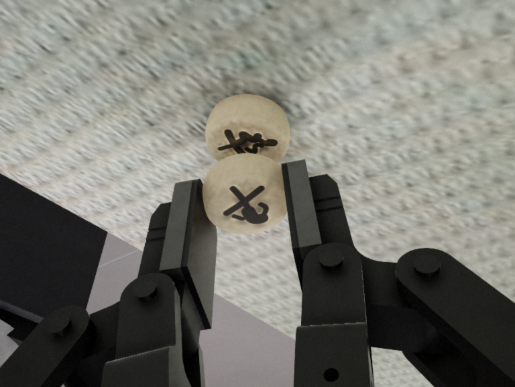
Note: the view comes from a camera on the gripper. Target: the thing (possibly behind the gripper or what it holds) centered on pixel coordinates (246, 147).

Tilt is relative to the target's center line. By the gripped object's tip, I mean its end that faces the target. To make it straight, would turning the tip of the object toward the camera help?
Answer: Yes

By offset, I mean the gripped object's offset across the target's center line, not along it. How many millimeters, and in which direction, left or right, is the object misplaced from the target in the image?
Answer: 1 mm, right

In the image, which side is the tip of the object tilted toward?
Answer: Left

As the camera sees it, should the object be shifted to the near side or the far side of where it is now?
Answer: the near side

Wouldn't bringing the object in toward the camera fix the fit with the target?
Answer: Yes
